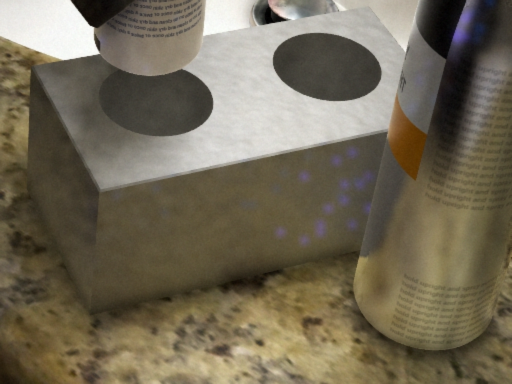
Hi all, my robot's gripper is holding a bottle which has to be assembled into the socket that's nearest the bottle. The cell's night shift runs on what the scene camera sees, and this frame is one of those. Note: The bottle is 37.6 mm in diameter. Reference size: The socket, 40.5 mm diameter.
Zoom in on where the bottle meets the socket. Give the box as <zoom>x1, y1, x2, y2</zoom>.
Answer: <zoom>0, 0, 250, 250</zoom>
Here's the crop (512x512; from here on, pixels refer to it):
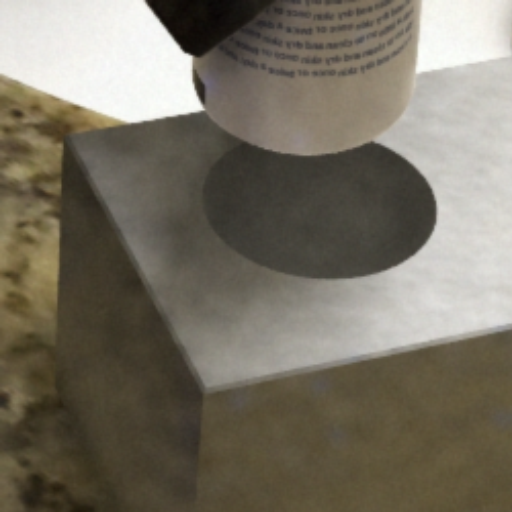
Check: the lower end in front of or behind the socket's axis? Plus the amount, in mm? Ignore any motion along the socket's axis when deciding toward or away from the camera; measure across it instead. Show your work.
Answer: Lower end at (302, 92), socket at (320, 202)
Gap along the axis ≈ 20.0 mm
Pushed straight in, it lands at (294, 184)
Its miss has a component of 15.6 px away from the viewer
Scale that way ≈ 3.65 px/mm
Offset = 15.6 / 3.65 = 4.3 mm
=> 4.3 mm behind
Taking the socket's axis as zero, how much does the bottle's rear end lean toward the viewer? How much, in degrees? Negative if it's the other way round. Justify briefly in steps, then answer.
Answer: If it were straight, the bottle would be seen about 53° from end-on
It's seen about 50° from end-on
Its rear end leans 53 - 50 = 3° toward the viewer, so its lower end points away from the viewer
=> 3
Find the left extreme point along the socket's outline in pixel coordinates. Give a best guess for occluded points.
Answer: (202, 190)
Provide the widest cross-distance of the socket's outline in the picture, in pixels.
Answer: 235
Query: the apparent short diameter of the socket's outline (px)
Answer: 148
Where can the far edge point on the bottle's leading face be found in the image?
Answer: (309, 26)
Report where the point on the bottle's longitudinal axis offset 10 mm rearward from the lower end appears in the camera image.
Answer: (305, 45)
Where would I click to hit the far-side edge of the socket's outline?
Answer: (326, 130)
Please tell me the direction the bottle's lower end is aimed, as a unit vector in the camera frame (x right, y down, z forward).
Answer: [-0.09, 0.71, 0.70]
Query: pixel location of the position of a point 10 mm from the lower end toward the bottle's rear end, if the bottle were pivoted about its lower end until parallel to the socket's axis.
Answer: (307, 44)
